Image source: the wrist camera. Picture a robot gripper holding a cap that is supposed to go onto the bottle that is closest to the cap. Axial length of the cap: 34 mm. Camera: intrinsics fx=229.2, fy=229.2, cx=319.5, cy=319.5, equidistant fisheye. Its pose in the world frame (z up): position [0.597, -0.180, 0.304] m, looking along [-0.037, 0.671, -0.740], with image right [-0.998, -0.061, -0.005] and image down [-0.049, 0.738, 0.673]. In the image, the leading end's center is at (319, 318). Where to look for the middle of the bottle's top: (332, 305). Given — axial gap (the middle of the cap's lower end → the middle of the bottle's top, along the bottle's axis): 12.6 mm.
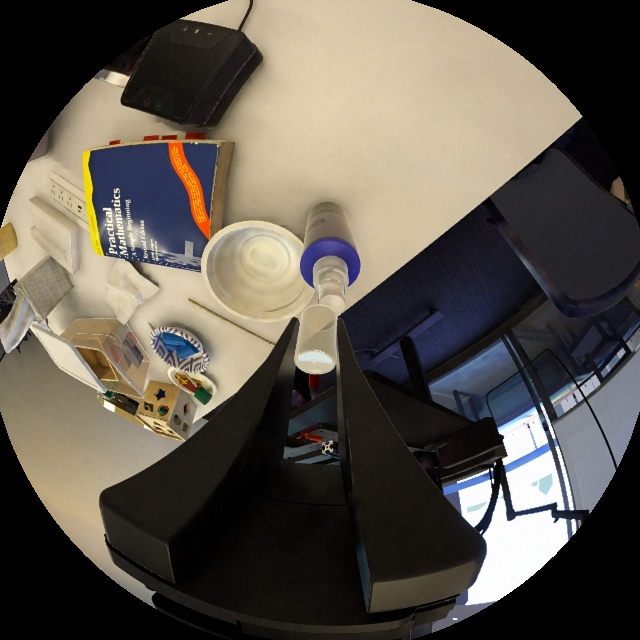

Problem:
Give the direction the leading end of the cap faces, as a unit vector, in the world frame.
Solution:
[-0.06, -0.01, -1.00]
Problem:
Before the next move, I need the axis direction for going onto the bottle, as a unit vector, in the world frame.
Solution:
[0.00, 0.00, -1.00]
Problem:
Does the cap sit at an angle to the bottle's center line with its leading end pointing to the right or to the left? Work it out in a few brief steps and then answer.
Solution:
Leading end at (319, 318)
30 mm back along its center line: (315, 357)
If it were straight, that would be at (318, 357)
The difference has a component of 3.5 px to the left
At about 1.93 px/mm, that's 3.5 / 1.93 = 1.8 mm
Its back end leans asin(1.8 / 30) = 3° that way, so its leading end points to the right
Final answer: Right
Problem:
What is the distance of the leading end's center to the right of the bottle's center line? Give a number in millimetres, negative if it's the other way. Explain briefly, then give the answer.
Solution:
Leading end at (319, 318), bottle at (332, 305)
Gap along the axis ≈ 12.6 mm
Pushed straight on, it lands at (319, 305)
Its miss has a component of 12.5 px to the left
Scale that way ≈ 1.53 px/mm
Offset = 12.5 / 1.53 = 8.2 mm
Final answer: -8.2
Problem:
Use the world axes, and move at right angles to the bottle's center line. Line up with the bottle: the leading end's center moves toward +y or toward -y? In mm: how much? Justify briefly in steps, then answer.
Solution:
Move to the right ≈ 8.2 mm, along [-1.00, -0.10, 0.00]
Move away from the viewer ≈ 0.6 mm, along [-0.10, 1.00, 0.00]
y: 8.2 × -0.1 + 0.6 × 1.0 = -0.2 mm
Final answer: -y, 0.2 mm
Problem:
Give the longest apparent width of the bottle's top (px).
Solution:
26 px
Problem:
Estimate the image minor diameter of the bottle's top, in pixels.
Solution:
21 px
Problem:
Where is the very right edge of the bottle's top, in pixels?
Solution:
(345, 305)
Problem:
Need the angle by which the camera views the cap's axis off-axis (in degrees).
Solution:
43 deg
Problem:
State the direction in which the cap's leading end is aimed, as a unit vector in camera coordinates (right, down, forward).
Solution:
[0.07, -0.68, 0.73]
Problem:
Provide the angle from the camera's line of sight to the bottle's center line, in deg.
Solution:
39 deg
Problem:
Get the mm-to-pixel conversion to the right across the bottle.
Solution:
1.5
